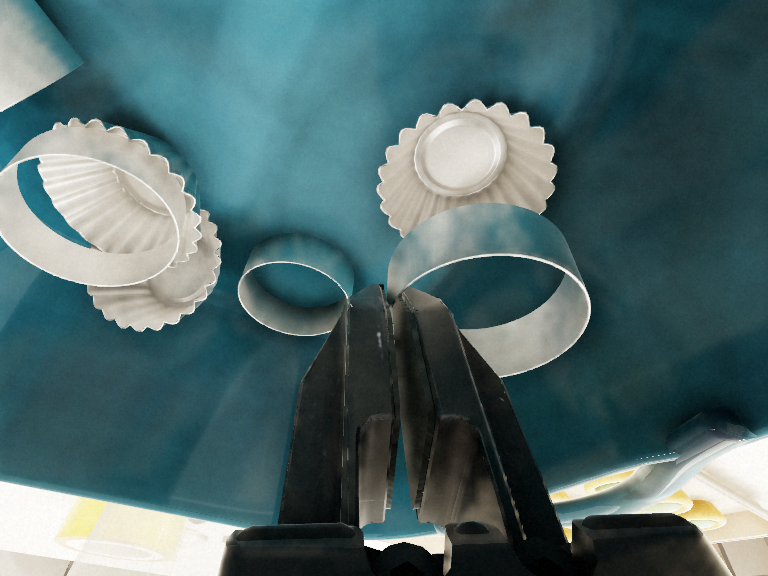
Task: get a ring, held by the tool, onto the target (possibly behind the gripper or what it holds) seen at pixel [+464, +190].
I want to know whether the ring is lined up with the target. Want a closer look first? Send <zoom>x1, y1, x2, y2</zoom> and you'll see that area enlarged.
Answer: <zoom>310, 0, 700, 390</zoom>
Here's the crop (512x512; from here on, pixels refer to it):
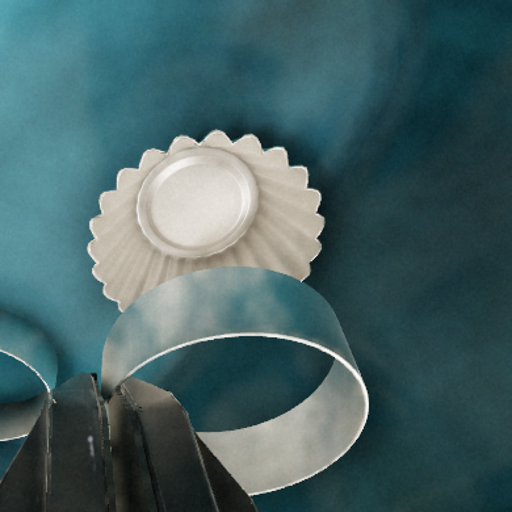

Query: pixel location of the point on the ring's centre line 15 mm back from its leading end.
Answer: [227, 420]

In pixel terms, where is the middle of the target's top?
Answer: [203, 250]

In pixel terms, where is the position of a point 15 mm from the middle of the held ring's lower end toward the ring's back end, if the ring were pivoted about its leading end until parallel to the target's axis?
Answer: [225, 420]

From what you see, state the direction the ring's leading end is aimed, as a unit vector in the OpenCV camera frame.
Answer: [0.04, -0.73, 0.69]

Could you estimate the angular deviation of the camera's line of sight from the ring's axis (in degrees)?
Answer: 46°

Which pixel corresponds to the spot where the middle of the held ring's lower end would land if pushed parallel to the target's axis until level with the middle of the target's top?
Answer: [206, 276]

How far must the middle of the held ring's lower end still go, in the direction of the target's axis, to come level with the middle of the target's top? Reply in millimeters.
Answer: 30 mm

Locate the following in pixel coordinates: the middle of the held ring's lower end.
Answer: [218, 362]

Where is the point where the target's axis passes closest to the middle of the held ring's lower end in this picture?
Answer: [214, 336]

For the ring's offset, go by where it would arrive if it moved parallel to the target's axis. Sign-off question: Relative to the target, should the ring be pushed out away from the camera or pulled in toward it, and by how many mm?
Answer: In toward the camera, 7 mm

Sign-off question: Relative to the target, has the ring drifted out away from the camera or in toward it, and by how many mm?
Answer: Out away from the camera, 7 mm

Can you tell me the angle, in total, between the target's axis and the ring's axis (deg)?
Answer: 1°
